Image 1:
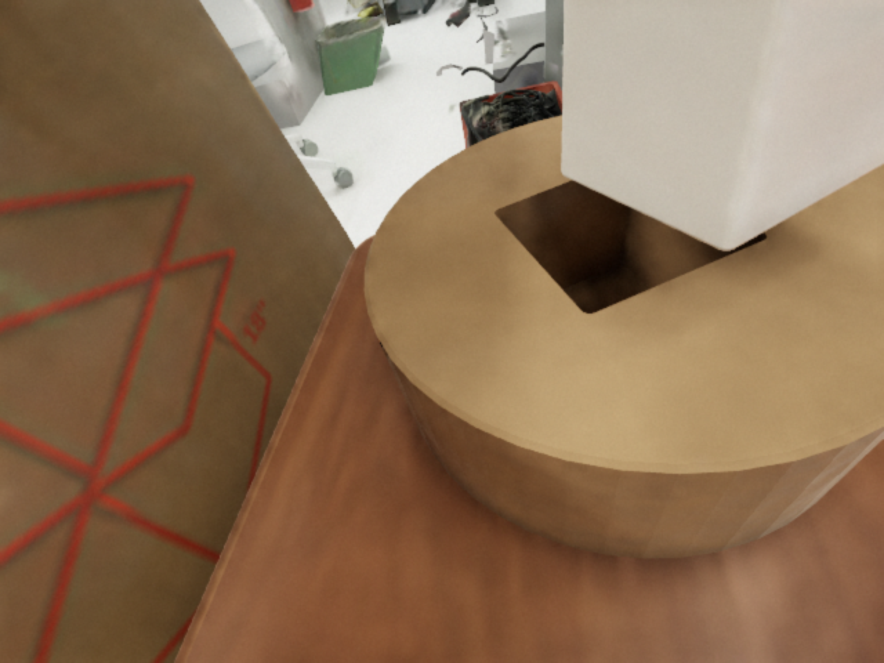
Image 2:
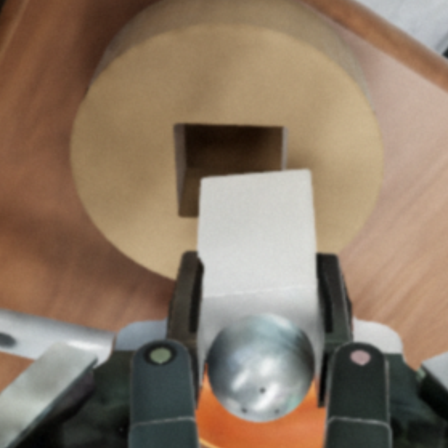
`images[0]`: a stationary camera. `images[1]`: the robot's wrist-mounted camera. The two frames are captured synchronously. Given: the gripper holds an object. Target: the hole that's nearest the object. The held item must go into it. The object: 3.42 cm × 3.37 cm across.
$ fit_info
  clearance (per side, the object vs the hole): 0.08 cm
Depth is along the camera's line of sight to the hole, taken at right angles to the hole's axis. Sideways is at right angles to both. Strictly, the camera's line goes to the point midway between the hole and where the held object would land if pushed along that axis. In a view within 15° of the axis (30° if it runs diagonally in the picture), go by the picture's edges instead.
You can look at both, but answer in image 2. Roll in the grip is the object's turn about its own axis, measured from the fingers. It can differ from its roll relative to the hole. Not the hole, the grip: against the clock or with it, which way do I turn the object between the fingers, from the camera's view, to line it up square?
with

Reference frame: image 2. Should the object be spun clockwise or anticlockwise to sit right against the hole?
clockwise

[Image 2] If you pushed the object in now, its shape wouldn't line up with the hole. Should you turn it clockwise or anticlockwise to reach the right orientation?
Turn it clockwise.

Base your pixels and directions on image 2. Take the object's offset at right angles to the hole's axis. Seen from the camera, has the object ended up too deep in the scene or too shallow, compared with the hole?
Too deep

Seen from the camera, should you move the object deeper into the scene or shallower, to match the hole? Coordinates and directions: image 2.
Shallower

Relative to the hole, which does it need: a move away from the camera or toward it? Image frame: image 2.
toward

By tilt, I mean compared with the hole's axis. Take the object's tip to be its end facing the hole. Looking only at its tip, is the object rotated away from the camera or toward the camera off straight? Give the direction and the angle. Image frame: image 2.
Away from the camera, 4°

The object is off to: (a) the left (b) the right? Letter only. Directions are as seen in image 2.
b
